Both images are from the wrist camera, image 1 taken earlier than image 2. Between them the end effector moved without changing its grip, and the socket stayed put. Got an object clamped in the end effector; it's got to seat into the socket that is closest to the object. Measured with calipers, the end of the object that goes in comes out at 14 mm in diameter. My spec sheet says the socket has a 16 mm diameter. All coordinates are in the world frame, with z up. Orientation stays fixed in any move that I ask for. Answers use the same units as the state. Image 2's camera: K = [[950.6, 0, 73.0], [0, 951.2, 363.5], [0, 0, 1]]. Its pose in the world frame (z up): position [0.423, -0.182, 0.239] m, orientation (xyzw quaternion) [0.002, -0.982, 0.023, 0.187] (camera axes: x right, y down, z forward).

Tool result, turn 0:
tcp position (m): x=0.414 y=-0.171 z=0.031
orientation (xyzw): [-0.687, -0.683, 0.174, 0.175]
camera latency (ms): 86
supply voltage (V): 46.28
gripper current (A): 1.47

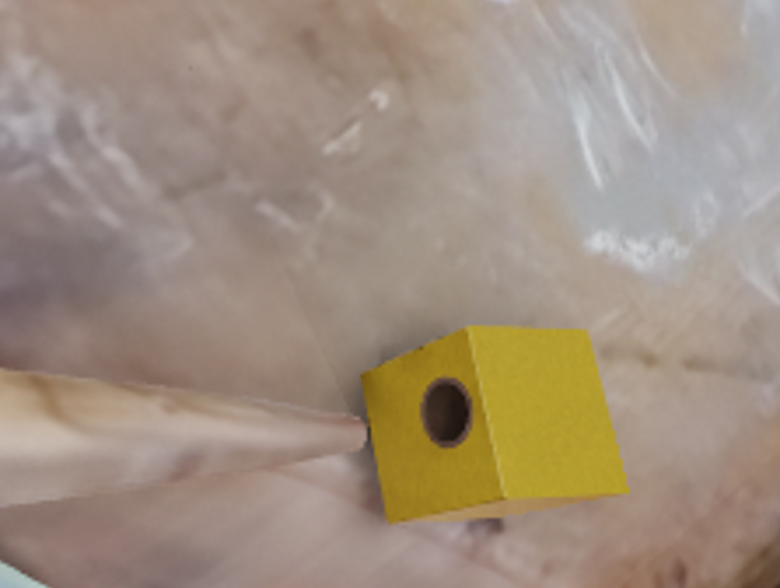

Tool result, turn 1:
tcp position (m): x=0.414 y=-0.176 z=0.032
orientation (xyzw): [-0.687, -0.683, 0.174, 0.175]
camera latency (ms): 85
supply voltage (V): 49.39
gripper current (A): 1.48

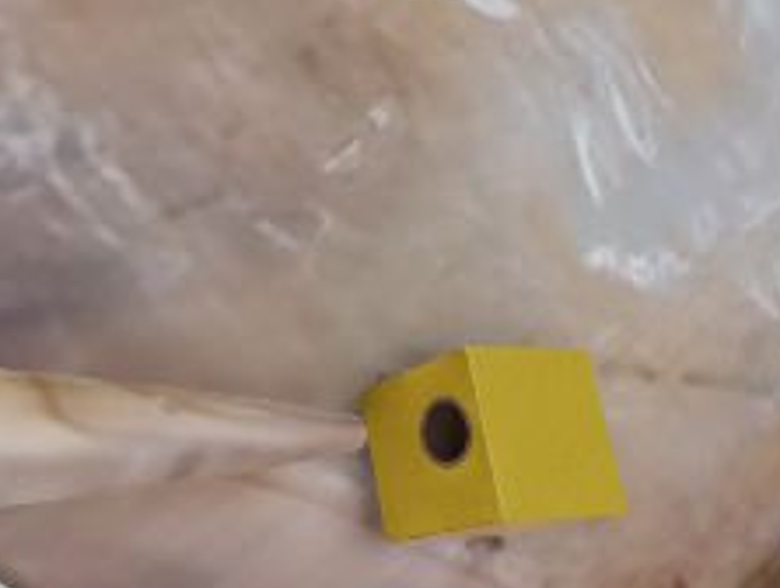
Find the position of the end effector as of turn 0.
x=0.414 y=-0.171 z=0.031
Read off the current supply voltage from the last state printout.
49.39 V
